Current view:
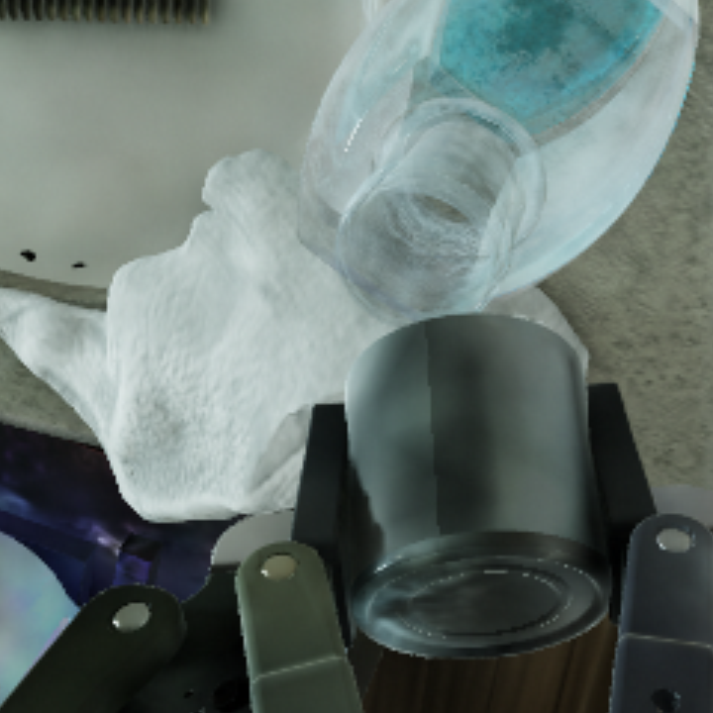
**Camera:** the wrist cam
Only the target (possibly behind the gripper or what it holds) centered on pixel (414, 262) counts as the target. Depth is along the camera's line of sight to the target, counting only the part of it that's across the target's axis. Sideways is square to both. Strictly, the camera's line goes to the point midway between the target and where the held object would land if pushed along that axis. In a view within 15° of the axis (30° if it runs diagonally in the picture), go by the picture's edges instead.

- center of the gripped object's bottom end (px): (465, 385)
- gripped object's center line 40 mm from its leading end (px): (482, 598)
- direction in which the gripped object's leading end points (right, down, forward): [-0.08, -0.74, 0.67]
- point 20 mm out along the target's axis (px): (388, 310)
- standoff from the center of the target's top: 30.2 mm
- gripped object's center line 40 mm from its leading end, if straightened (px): (410, 537)

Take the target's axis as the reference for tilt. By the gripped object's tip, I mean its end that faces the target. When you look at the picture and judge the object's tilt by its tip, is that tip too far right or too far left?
The tip is too far left.

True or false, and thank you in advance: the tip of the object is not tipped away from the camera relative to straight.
True

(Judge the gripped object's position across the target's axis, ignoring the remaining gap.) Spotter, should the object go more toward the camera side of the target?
Yes
